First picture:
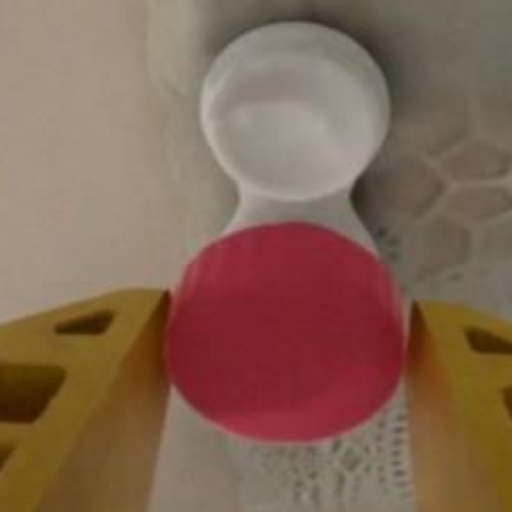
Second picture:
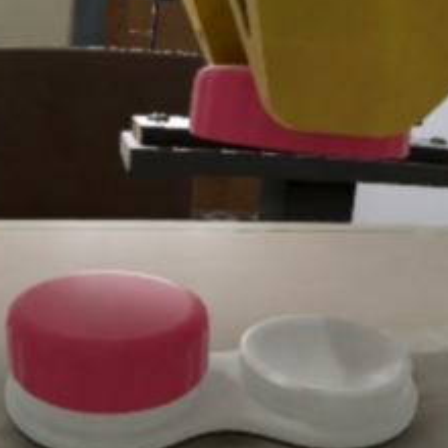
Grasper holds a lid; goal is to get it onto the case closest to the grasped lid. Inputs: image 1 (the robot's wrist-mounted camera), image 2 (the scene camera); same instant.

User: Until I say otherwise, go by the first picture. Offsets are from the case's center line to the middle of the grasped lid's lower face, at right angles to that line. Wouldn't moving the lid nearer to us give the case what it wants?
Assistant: Yes
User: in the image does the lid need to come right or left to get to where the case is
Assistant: left
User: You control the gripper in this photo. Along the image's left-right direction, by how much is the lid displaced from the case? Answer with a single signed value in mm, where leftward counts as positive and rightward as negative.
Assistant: -1 mm
